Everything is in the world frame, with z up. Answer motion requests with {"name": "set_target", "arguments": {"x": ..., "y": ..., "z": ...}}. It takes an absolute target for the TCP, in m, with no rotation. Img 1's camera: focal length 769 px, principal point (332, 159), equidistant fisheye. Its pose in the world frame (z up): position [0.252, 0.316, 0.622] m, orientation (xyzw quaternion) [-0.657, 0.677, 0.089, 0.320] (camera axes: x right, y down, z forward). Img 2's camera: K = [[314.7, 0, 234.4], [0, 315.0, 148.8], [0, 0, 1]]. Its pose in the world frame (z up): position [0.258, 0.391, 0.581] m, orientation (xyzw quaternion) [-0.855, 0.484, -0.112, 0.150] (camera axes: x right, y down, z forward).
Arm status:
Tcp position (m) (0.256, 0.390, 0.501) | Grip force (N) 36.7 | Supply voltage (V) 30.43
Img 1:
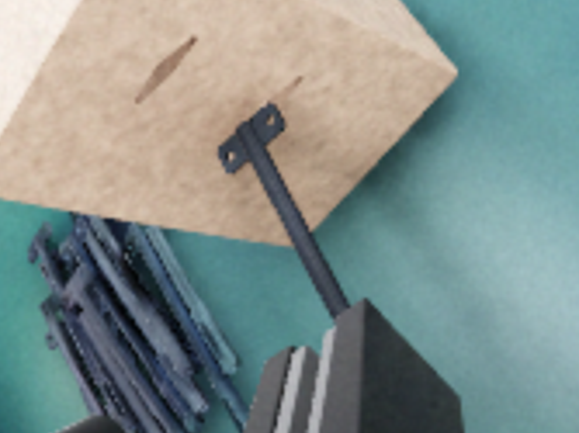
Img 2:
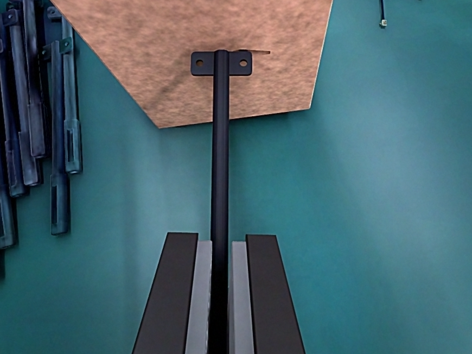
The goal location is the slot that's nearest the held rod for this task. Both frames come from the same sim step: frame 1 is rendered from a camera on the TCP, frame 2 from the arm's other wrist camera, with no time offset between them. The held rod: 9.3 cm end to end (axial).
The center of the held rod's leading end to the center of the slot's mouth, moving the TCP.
{"name": "set_target", "arguments": {"x": 0.262, "y": 0.387, "z": 0.496}}
